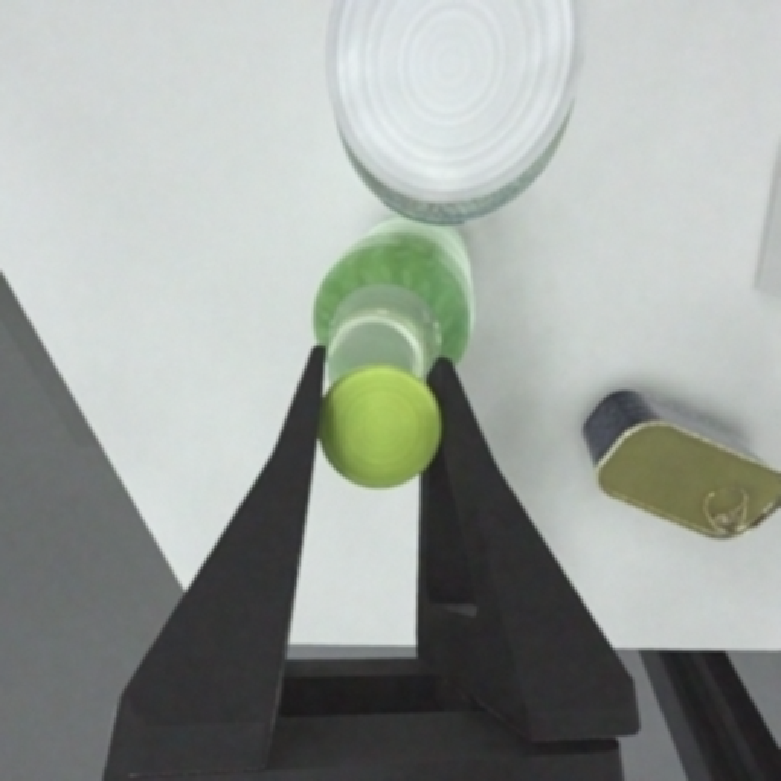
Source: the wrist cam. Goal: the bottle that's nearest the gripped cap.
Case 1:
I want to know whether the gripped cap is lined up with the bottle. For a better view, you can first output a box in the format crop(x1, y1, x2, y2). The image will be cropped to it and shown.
crop(250, 280, 510, 540)
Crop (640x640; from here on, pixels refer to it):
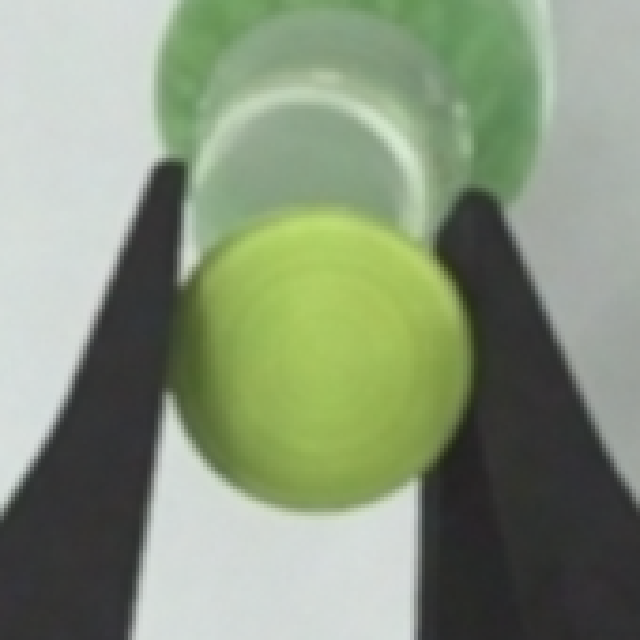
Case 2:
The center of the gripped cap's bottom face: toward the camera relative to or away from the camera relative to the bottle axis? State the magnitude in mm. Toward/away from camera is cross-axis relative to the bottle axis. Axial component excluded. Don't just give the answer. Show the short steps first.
Leading end at (311, 351), bottle at (294, 235)
Gap along the axis ≈ 19.1 mm
Pushed straight on, it lands at (335, 268)
Its miss has a component of 18.4 px away from the camera
Scale that way ≈ 7.33 px/mm
Offset = 18.4 / 7.33 = 2.5 mm
Final answer: away, 2.5 mm
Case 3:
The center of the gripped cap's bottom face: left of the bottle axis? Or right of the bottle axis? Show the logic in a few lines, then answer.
Leading end at (311, 351), bottle at (294, 235)
Gap along the axis ≈ 19.1 mm
Pushed straight on, it lands at (335, 268)
Its miss has a component of 49.2 px right
Scale that way ≈ 8.32 px/mm
Offset = 49.2 / 8.32 = 5.9 mm
Final answer: right
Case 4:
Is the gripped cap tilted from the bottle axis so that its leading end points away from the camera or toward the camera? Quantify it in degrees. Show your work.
Leading end at (311, 351)
10 mm back along its center line: (322, 360)
If it were straight, that would be at (295, 405)
The difference has a component of 43.2 px toward the camera
At about 8.56 px/mm, that's 43.2 / 8.56 = 5.0 mm
Its back end leans asin(5.0 / 10) = 30° that way, so its leading end points away from the camera
Final answer: away, 30°
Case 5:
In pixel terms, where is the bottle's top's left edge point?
(190, 200)
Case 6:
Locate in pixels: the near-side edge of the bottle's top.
(325, 139)
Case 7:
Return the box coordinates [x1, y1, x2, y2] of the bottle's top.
[188, 133, 399, 327]
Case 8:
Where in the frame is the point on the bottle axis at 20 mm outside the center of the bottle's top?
(261, 318)
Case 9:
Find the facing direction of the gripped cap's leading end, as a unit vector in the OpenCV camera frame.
[-0.15, -0.01, 0.99]
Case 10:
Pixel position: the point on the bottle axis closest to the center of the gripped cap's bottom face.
(263, 314)
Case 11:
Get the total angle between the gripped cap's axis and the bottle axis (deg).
31°
